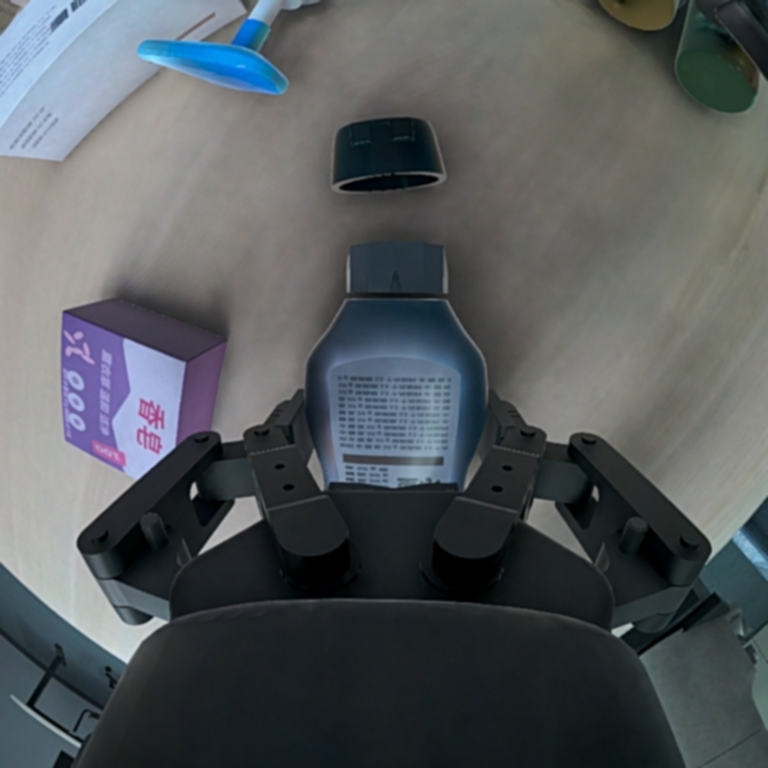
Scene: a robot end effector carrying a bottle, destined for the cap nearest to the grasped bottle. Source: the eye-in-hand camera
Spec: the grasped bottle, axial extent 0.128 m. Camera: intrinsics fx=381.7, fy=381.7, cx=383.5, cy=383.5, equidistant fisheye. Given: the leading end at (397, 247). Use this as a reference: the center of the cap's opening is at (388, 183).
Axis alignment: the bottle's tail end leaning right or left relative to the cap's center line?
Left
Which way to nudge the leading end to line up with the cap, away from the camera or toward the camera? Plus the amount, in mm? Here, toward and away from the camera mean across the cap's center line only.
Hard to tell from this view: probably between 4.0 mm toward and 6.0 mm away. A closer look or another angle would help.
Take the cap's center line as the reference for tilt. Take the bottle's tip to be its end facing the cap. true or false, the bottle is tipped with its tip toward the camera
false
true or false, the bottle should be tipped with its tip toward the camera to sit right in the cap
true
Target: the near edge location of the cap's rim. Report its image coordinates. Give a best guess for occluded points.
(387, 174)
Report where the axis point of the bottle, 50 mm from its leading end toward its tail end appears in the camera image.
(395, 387)
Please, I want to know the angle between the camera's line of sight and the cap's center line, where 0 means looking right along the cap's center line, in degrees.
81°
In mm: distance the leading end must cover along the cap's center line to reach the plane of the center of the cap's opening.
23.1 mm
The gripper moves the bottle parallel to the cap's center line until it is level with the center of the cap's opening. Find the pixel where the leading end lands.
(390, 183)
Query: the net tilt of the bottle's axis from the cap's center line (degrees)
9°
